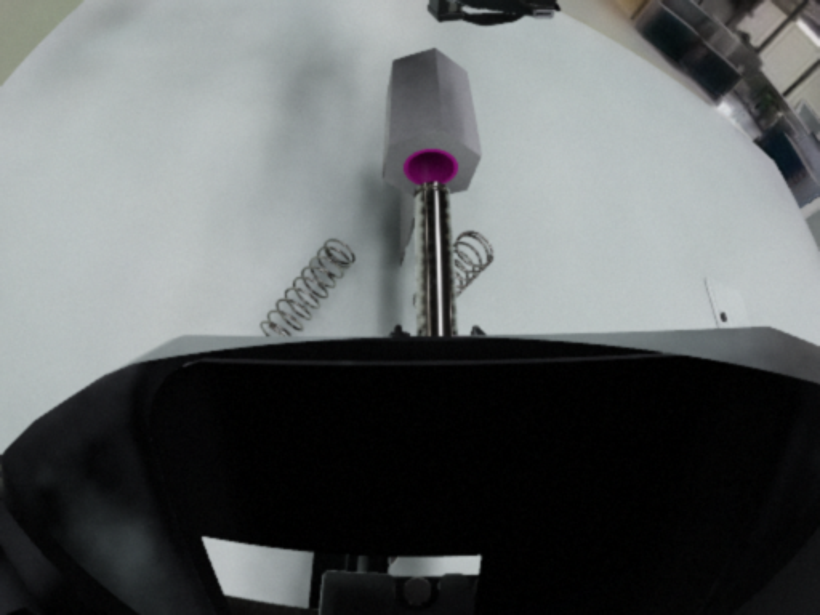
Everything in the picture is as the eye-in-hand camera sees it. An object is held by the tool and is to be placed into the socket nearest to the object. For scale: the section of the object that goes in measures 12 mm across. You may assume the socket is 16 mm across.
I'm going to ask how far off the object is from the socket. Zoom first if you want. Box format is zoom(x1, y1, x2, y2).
zoom(310, 140, 530, 360)
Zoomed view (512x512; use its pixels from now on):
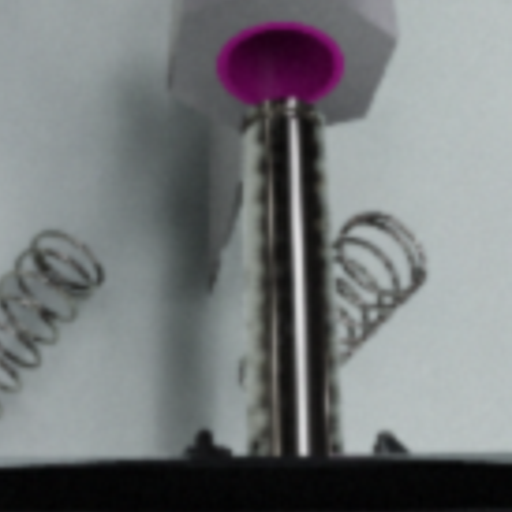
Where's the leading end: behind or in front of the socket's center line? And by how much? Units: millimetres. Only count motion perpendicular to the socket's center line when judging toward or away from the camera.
4 mm behind
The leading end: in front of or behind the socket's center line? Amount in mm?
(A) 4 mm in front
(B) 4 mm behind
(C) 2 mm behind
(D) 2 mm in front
B
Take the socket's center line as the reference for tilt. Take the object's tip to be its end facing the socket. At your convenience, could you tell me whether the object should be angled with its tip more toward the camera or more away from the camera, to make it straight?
Away
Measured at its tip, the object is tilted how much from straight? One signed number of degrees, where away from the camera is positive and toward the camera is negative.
-4°
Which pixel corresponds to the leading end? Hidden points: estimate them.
(282, 119)
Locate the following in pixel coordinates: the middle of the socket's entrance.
(280, 67)
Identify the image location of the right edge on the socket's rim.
(335, 65)
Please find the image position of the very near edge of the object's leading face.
(281, 94)
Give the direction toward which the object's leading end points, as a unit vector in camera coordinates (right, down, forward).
[-0.01, -0.93, 0.36]
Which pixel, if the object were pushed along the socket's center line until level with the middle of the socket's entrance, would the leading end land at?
(280, 84)
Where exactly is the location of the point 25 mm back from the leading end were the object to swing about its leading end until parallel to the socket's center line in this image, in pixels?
(288, 261)
